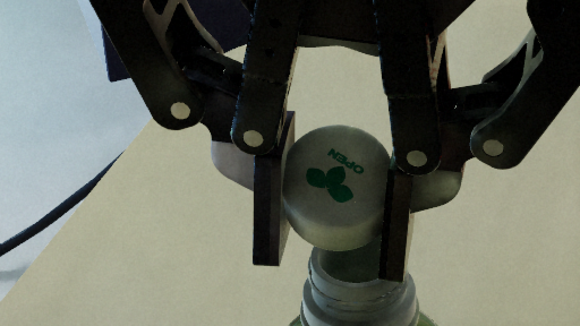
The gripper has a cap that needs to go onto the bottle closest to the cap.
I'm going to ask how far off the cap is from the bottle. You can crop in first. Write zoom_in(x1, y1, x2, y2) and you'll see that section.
zoom_in(270, 76, 520, 326)
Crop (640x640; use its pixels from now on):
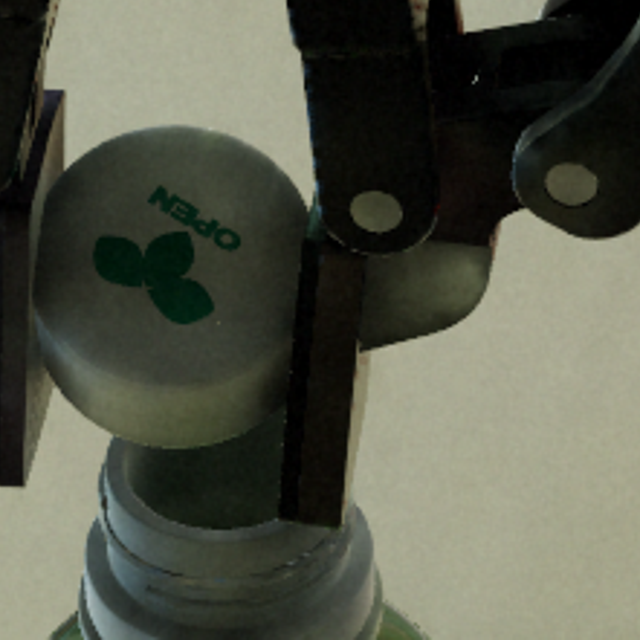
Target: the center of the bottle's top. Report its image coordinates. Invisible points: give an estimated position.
[224, 459]
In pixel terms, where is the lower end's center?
[179, 318]
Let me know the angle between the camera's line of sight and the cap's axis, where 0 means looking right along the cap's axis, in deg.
23.0°
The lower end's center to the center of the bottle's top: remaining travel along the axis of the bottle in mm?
15.9 mm
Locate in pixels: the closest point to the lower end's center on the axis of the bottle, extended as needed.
[219, 347]
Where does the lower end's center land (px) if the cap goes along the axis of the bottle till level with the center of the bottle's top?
[185, 430]
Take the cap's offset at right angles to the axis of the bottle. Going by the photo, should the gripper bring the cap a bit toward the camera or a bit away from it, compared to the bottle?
A bit toward the camera, 4.7 mm.
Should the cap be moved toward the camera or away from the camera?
toward the camera
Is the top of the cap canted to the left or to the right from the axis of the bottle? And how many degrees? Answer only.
left, 1.2°
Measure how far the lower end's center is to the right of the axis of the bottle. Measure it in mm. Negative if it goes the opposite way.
-4.0
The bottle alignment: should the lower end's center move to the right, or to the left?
right
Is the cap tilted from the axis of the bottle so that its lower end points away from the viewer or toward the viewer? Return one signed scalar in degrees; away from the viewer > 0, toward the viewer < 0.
24.9
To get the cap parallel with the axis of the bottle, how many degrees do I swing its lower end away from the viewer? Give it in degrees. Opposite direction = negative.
-24.9
